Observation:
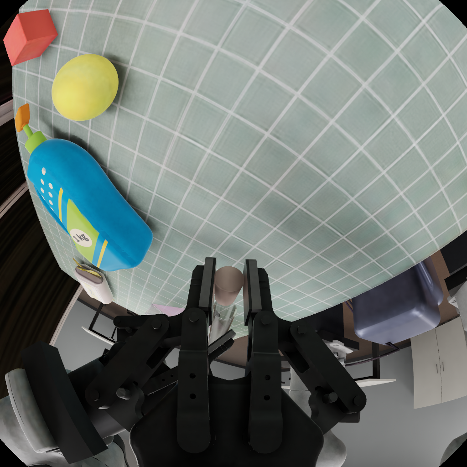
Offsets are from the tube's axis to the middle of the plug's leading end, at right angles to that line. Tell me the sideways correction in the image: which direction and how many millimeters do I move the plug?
Right, 2.3 mm
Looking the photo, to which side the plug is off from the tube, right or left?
Left
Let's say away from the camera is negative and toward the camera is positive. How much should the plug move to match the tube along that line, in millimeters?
+4.4 mm
